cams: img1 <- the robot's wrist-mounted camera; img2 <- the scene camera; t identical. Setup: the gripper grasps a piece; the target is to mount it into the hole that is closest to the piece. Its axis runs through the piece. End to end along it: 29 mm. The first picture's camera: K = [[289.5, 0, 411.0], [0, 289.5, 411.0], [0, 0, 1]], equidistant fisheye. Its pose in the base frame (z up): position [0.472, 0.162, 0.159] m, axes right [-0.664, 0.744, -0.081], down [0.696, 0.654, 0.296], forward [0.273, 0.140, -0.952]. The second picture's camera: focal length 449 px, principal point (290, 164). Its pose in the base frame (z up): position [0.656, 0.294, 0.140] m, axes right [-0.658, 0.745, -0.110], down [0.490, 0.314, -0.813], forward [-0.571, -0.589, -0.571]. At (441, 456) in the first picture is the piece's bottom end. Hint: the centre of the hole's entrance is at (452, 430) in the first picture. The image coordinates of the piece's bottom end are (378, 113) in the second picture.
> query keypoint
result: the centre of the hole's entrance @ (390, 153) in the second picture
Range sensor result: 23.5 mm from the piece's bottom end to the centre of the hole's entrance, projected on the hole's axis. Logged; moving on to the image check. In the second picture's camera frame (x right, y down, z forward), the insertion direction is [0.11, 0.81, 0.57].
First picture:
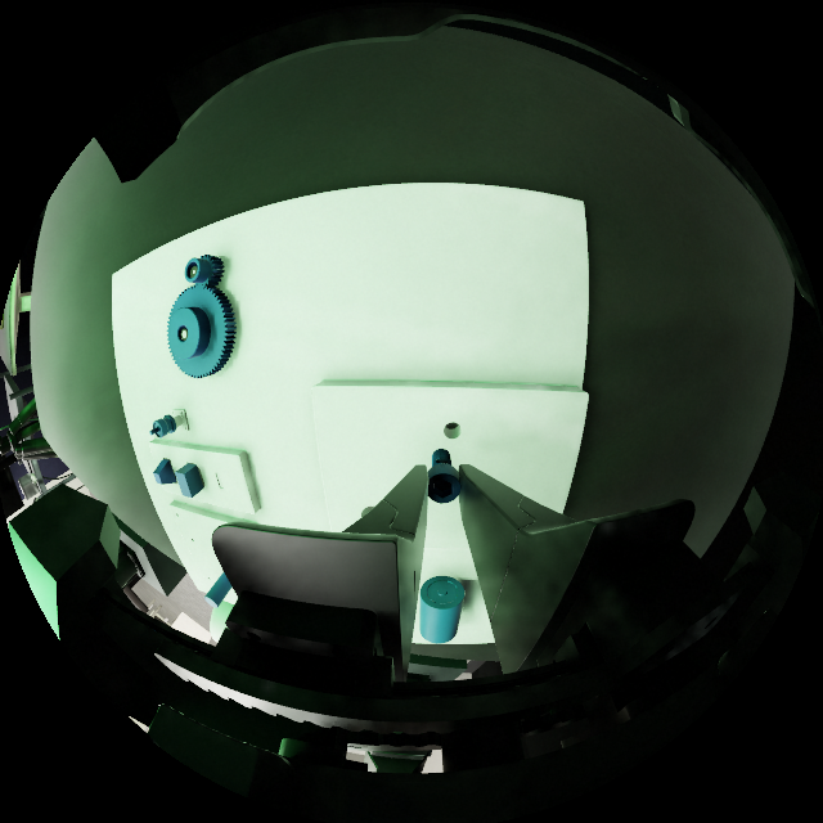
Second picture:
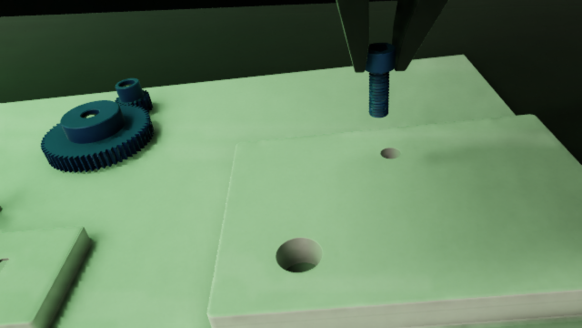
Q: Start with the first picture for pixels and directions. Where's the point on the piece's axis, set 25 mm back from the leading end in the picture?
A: (442, 485)
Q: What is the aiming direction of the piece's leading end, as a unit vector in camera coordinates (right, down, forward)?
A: [0.07, -0.28, 0.96]
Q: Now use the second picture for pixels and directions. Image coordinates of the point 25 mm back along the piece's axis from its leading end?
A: (378, 57)
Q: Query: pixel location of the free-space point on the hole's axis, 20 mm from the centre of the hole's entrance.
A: (391, 115)
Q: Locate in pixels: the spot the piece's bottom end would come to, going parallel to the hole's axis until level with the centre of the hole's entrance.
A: (378, 158)
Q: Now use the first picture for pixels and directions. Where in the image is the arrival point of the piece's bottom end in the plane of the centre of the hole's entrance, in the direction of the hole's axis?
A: (440, 436)
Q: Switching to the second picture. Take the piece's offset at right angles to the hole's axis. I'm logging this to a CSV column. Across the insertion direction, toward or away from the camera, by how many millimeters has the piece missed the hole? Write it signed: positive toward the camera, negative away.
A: 4.4
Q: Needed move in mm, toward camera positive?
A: -4.4 mm
